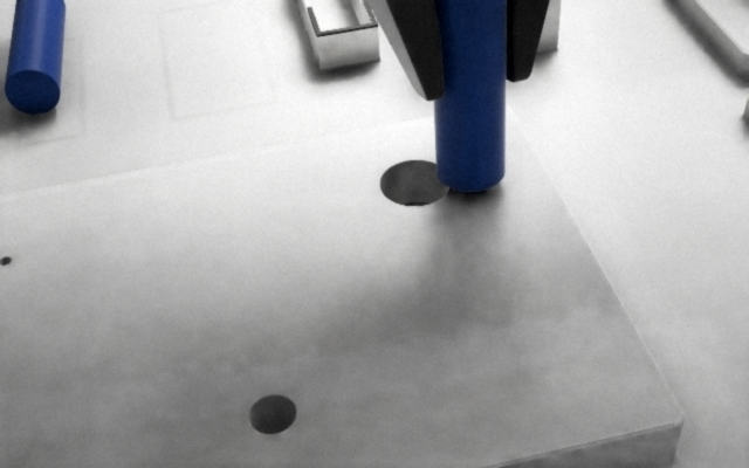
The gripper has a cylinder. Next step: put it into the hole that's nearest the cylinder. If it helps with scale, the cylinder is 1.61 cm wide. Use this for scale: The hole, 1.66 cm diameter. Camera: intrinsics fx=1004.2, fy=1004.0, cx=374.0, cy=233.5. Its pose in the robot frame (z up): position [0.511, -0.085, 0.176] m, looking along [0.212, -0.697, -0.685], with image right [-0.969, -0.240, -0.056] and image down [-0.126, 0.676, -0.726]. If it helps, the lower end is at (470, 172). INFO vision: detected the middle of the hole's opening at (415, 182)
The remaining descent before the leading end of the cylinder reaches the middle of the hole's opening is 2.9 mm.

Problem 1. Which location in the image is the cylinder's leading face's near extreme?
(471, 193)
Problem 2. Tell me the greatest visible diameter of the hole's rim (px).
70
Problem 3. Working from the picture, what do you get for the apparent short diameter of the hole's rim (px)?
45
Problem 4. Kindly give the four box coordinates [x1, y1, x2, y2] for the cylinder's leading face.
[436, 153, 505, 193]
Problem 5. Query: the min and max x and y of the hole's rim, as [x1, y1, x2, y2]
[380, 160, 450, 205]
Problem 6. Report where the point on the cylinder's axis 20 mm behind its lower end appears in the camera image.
(469, 99)
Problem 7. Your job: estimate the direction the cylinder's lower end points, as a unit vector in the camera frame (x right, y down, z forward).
[0.08, 0.78, 0.63]
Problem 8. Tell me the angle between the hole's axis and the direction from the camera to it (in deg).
49.5
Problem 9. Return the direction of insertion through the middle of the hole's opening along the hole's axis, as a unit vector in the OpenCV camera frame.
[0.06, 0.73, 0.69]
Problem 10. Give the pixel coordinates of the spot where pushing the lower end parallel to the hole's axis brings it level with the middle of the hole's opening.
(470, 181)
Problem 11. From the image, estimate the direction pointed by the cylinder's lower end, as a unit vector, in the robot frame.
[-0.04, 0.07, -1.00]
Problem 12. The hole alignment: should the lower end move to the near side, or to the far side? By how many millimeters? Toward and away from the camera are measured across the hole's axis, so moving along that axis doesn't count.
0 mm
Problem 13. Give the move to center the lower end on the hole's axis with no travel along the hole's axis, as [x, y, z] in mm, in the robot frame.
[13.0, 2.5, 0.0]
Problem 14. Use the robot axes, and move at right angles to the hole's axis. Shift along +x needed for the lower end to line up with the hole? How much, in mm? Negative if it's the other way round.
13
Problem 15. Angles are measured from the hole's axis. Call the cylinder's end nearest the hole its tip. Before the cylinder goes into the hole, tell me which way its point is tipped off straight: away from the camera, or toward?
Toward
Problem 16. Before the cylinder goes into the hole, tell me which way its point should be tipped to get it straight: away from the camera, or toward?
Away
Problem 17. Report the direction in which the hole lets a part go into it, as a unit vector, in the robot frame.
[0.00, 0.00, -1.00]
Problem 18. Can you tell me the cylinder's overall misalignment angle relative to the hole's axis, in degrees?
4.6
